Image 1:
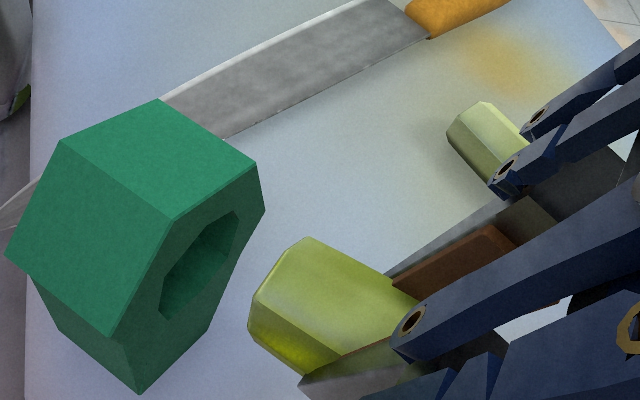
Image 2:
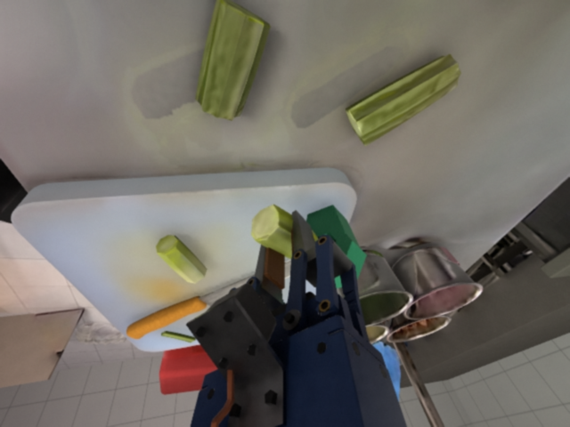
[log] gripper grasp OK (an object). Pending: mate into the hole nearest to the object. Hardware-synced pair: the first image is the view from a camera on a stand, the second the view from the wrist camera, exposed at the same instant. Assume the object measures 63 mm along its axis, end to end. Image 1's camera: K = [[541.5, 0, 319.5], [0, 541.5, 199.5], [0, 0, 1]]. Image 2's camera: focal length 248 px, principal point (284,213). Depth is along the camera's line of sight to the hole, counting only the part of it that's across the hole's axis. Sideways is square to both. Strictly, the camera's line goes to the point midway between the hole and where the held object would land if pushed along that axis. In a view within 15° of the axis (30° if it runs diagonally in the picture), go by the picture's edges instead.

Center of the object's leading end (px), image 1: (278,284)
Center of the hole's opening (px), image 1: (200,264)
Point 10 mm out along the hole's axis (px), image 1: (229,284)
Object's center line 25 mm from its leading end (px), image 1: (357,335)
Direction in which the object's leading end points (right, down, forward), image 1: [-0.83, -0.47, 0.31]
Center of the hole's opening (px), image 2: (322,249)
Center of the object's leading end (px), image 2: (306,247)
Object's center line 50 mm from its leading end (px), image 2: (274,227)
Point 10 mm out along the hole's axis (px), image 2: (316,245)
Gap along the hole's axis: 21.5 mm
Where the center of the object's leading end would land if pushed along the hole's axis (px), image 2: (317,255)
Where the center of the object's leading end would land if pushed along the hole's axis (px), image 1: (216,241)

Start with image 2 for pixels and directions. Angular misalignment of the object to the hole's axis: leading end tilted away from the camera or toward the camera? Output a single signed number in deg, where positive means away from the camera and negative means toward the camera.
6

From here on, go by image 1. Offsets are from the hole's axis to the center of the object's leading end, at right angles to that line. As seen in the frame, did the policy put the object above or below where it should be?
Above

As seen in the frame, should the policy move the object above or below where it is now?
Below
